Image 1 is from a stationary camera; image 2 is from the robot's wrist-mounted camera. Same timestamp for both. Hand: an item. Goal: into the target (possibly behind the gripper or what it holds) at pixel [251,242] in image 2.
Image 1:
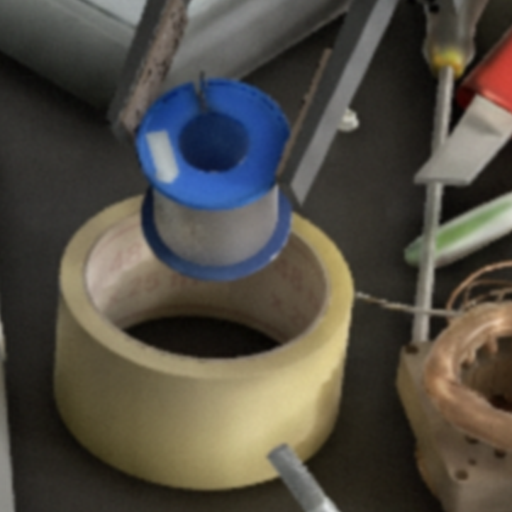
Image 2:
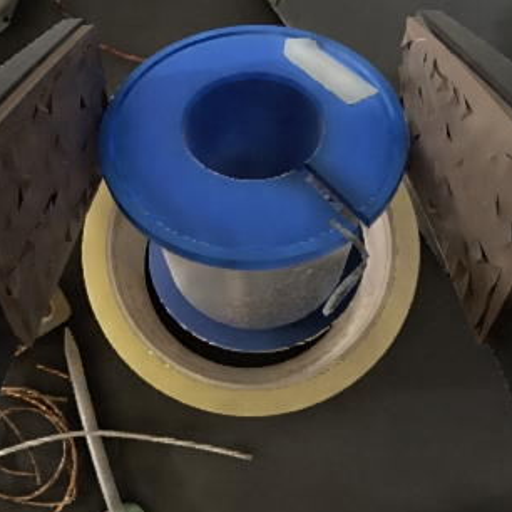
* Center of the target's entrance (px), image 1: (207, 280)
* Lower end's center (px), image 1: (216, 217)
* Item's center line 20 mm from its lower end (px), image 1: (215, 184)
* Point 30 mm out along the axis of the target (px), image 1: (214, 209)
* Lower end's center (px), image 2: (257, 249)
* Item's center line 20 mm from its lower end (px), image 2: (255, 203)
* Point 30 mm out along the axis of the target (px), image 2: (254, 221)
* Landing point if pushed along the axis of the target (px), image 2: (254, 260)
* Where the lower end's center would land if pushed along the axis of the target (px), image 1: (210, 270)
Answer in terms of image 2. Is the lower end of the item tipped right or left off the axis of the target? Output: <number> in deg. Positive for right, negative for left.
2
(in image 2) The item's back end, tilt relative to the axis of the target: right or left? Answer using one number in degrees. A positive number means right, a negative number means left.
-2
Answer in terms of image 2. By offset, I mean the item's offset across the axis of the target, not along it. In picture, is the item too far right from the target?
Yes
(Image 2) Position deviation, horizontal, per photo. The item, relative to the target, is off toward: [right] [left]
Right
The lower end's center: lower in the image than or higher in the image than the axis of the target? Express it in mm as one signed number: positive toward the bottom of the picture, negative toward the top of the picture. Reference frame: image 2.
5
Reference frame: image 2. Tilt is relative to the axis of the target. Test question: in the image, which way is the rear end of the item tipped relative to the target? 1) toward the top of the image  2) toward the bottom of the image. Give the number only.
1
